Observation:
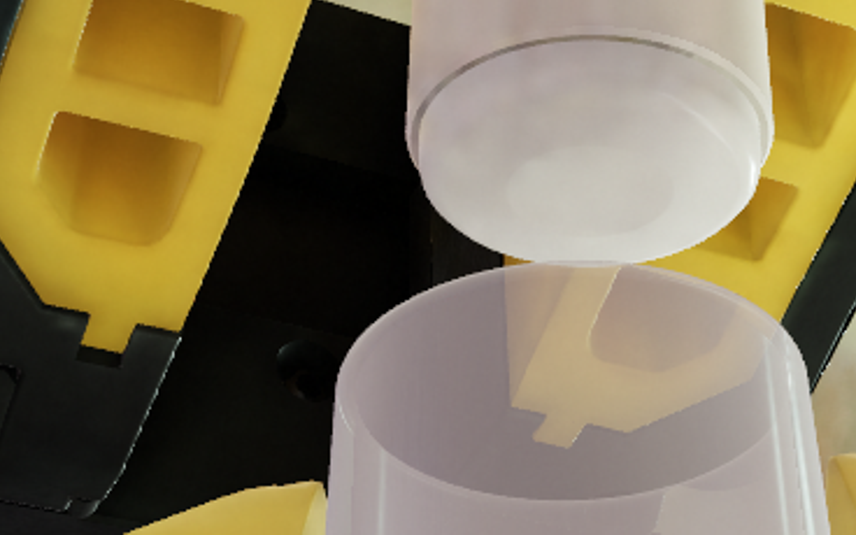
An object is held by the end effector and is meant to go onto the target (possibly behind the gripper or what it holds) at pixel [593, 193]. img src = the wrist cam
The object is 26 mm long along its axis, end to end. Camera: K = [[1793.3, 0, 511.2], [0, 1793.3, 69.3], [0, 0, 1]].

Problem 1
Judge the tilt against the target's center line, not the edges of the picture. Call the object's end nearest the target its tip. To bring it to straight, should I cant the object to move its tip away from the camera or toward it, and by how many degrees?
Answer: Tip toward the camera, 4.5°
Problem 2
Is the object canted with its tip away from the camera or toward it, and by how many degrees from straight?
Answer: Tip away from the camera, 4.5°
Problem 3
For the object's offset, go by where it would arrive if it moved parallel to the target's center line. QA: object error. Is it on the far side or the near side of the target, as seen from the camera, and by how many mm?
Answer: Near side, 1.9 mm
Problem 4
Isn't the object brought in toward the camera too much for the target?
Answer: Yes
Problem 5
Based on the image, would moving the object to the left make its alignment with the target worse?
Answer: Yes
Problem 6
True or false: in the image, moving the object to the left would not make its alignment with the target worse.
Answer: False
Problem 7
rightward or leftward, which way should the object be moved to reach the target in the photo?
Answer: rightward
